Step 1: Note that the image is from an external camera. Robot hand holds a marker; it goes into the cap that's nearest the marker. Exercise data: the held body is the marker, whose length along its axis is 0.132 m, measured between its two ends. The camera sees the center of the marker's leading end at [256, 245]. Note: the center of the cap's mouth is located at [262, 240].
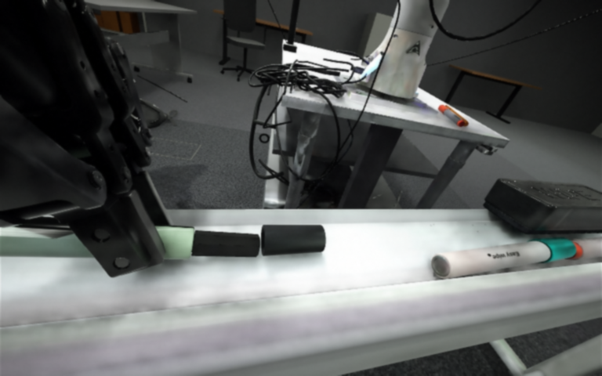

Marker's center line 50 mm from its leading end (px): [164, 241]
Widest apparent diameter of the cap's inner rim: 25 px
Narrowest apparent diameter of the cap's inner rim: 3 px
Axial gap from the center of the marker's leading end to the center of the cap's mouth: 3.3 mm
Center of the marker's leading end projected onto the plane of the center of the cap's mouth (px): [262, 245]
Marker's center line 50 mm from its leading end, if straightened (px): [165, 249]
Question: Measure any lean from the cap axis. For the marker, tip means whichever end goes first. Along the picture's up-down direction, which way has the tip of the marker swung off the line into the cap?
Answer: Downward
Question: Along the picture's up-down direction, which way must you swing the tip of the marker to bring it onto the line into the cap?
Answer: Upward
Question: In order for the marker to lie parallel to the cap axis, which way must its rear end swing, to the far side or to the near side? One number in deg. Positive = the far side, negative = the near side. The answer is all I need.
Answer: 10.4
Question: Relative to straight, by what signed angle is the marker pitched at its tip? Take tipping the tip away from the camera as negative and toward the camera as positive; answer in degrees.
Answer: -10.4°
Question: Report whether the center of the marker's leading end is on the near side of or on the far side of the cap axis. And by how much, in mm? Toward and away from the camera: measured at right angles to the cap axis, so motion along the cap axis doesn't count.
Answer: Unclear from this view: somewhere between 15.0 mm to the near side and 5.0 mm to the far side. I'd look again from closer, or from another side.
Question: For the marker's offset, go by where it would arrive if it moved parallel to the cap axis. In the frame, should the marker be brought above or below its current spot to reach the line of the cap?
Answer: Above
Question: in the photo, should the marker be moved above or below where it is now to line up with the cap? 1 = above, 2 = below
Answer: 1
